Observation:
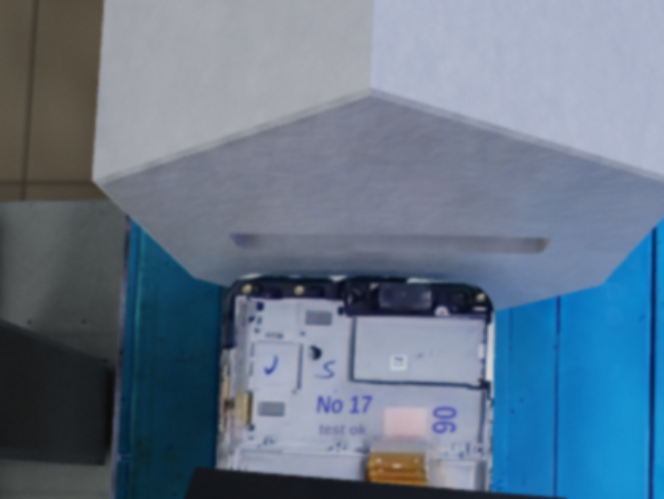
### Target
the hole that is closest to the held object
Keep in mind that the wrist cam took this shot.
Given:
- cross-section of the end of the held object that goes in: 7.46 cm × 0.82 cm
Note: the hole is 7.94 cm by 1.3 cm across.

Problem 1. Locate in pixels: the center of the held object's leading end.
(360, 277)
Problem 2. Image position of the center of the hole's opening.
(387, 243)
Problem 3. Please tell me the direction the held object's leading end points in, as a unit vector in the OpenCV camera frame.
[0.04, -1.00, 0.05]
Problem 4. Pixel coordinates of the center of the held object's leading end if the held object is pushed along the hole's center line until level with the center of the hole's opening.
(360, 264)
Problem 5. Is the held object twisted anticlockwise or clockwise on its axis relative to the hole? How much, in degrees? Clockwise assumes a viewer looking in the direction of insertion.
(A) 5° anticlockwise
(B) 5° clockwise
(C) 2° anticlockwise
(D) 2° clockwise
B
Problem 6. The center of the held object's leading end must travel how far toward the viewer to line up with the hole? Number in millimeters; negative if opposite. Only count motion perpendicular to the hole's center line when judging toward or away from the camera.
18.4
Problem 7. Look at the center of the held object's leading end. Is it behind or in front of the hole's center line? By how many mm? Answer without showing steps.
behind, 18.4 mm
